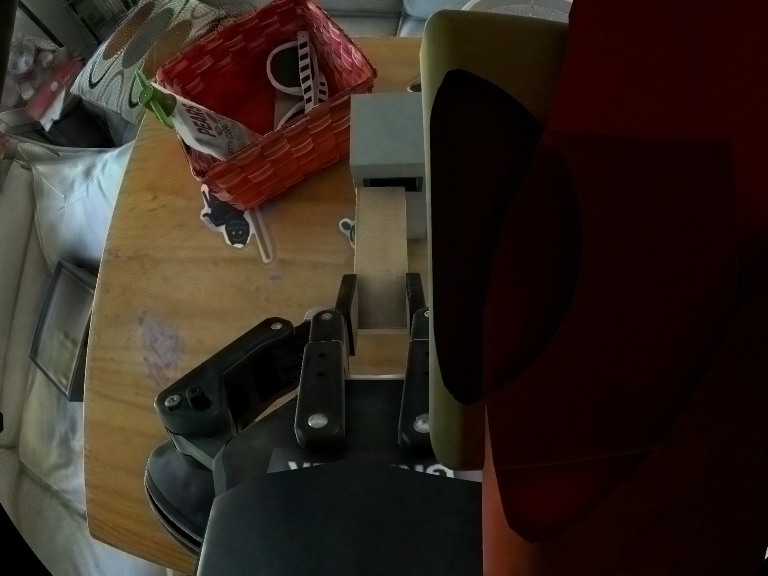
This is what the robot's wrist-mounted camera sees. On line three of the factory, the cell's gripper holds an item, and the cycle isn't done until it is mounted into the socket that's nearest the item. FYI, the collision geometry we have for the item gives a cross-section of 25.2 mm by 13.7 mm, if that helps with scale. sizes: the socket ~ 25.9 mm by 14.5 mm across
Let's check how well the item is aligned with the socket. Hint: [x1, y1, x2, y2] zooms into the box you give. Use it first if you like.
[290, 130, 520, 360]
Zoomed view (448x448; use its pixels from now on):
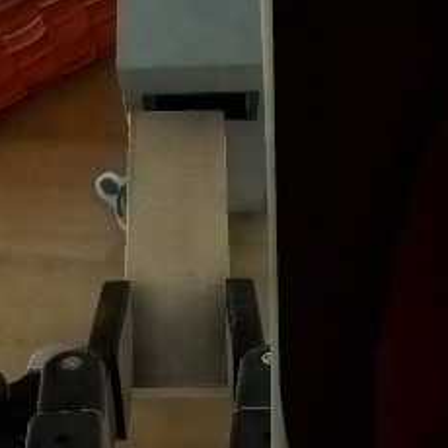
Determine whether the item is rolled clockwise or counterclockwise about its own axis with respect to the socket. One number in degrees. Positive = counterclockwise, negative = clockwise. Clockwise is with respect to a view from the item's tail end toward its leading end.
-2
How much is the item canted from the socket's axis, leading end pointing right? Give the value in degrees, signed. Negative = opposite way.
1
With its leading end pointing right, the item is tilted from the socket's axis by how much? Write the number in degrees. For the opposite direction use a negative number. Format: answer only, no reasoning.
1
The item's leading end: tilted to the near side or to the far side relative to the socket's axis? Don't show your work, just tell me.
far side
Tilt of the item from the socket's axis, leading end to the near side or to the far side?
far side
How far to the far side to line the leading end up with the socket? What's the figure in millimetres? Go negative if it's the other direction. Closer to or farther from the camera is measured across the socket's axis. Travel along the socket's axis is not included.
-1.5
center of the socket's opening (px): (201, 107)
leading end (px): (177, 123)
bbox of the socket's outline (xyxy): [151, 93, 249, 121]
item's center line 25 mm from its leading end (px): (177, 205)
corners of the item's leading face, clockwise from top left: (129, 110), (224, 109), (222, 135), (132, 136)
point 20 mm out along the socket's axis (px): (203, 174)
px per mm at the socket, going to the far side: 1.7
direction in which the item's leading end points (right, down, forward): [-0.01, -0.95, 0.30]
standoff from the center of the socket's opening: 3.9 mm
